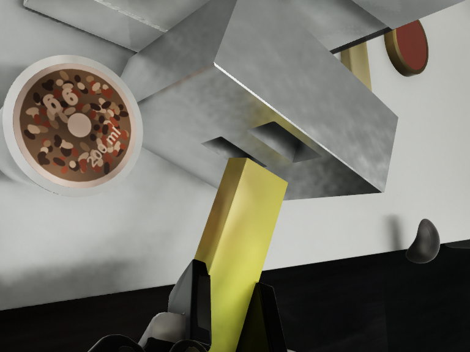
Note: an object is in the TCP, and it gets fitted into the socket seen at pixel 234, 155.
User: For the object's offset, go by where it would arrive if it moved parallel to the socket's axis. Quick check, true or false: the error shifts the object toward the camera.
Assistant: True
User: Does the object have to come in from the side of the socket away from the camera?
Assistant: No
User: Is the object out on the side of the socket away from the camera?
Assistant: No
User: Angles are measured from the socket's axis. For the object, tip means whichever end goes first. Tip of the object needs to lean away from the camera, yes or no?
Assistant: Yes
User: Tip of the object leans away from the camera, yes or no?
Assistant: No
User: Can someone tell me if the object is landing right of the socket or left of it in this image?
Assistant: It's landing right of it.
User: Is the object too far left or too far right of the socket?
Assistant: right
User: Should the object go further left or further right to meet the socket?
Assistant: left
